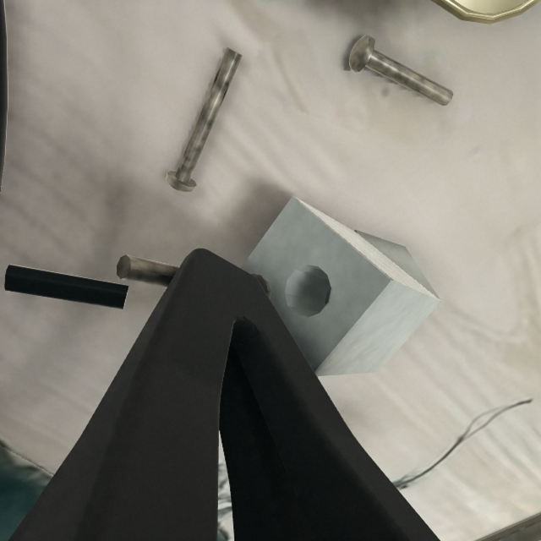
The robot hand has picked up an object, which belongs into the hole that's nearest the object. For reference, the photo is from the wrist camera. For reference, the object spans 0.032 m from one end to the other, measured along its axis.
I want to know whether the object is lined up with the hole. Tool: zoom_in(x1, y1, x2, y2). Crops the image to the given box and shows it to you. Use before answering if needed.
zoom_in(110, 200, 390, 480)
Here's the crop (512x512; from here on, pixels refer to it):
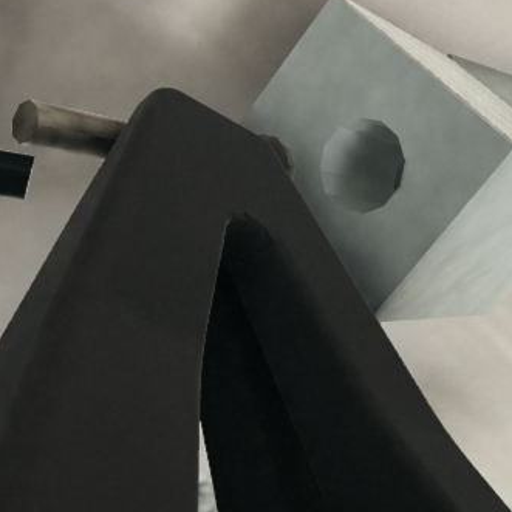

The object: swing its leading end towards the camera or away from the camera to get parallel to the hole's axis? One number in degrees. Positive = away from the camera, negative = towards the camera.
4

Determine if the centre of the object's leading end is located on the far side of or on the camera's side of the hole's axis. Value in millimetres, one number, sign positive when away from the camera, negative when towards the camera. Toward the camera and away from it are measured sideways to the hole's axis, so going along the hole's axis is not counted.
8.3

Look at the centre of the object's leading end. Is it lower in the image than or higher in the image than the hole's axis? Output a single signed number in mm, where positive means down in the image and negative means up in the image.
2.8
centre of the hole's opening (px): (360, 165)
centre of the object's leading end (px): (275, 171)
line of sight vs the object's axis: 40°
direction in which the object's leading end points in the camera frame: [0.61, 0.17, 0.77]

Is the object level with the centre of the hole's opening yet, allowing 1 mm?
no
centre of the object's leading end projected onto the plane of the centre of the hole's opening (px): (295, 175)
